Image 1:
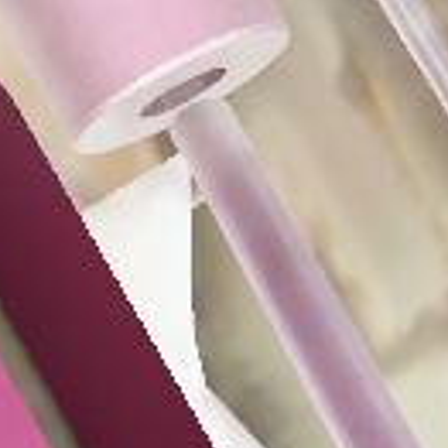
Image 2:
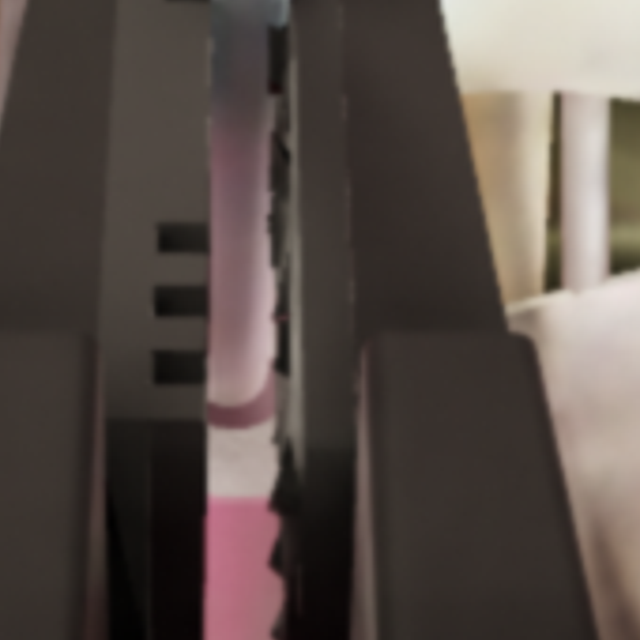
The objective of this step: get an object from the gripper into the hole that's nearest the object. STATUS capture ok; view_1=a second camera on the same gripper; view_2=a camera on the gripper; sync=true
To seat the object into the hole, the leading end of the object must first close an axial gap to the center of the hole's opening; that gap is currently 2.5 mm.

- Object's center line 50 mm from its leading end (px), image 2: [232, 45]
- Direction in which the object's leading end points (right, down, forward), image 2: [0.00, 0.28, 0.96]
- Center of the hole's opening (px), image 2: [229, 384]
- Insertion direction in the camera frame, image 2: [-0.08, 0.62, 0.78]
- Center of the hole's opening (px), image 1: [183, 92]
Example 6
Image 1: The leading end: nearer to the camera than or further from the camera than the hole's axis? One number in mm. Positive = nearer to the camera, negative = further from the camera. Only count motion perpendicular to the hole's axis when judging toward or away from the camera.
1.0
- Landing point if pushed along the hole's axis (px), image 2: [225, 395]
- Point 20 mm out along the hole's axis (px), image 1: [316, 329]
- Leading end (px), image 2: [229, 369]
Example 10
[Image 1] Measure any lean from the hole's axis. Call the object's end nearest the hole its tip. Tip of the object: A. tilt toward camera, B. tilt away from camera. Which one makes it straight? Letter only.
A
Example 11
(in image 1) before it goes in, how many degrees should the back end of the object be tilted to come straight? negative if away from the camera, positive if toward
-23°
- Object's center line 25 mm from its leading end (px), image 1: [351, 389]
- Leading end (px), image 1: [199, 119]
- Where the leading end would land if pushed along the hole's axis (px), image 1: [182, 90]
